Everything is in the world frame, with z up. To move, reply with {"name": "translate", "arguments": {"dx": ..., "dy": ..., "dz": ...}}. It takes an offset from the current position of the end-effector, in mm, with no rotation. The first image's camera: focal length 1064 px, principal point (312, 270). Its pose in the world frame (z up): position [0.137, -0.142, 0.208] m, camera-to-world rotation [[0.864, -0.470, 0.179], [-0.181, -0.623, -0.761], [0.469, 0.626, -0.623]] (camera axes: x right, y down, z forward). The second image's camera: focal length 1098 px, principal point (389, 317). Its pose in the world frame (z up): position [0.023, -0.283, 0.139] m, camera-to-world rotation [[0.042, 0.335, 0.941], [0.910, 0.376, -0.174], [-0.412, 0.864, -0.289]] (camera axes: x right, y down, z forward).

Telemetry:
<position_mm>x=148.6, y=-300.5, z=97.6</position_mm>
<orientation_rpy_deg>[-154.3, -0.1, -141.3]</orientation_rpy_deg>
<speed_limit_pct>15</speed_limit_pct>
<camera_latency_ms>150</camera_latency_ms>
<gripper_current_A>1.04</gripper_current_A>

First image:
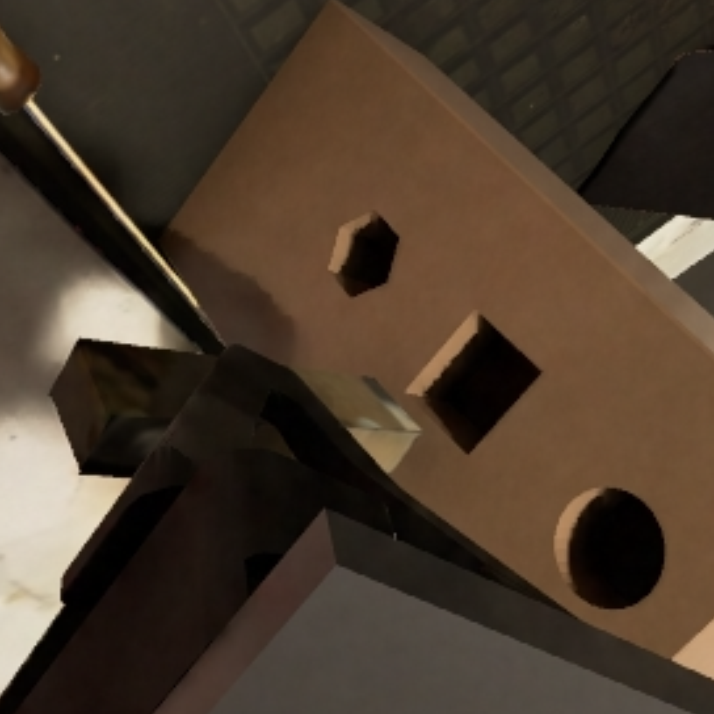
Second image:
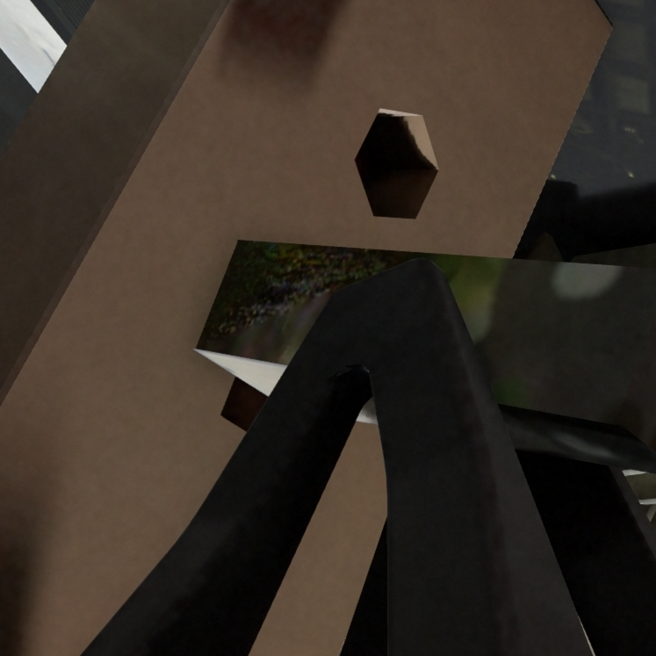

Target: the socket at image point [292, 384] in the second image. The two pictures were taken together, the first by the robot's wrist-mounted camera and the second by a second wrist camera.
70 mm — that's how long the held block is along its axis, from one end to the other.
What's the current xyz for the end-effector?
x=148.6, y=-300.5, z=97.6
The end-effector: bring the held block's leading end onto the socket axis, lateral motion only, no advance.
{"name": "translate", "arguments": {"dx": 15.6, "dy": 11.4, "dz": 1.3}}
